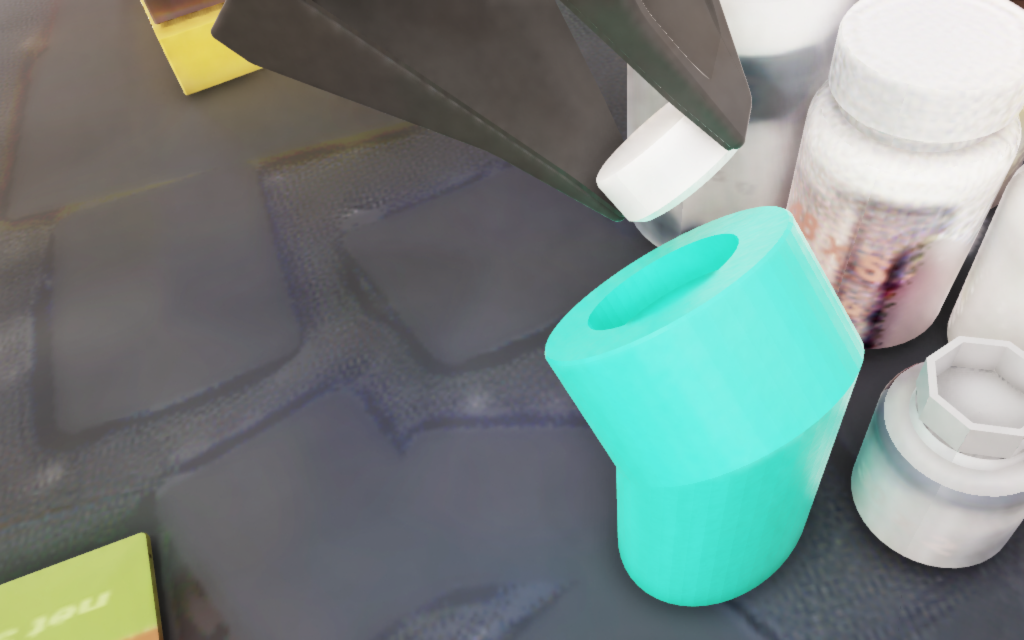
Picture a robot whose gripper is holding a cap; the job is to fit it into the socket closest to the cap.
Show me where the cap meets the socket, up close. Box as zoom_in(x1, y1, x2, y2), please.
zoom_in(480, 30, 940, 490)
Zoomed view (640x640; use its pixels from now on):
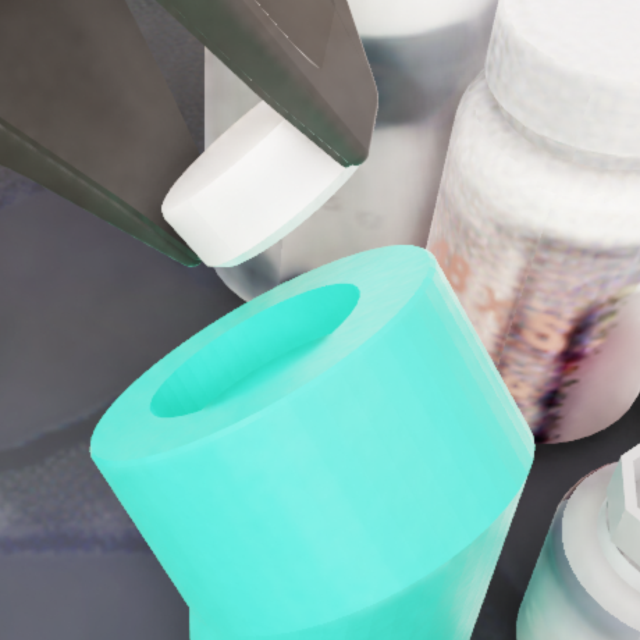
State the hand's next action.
Swing the cap's rear end 10 degrees right, pivoting on its leading end. Move the cap 13.7 mm left and 9.8 mm to the near side. Then guide it straight in.
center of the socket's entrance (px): x=251, y=349
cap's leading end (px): x=293, y=202
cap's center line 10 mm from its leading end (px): x=243, y=144
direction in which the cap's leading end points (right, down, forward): [0.68, 0.71, 0.19]
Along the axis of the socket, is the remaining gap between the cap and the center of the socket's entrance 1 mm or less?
no
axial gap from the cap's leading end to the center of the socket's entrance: 11.4 mm
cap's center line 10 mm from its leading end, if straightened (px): x=254, y=135
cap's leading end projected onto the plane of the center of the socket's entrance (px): x=336, y=277
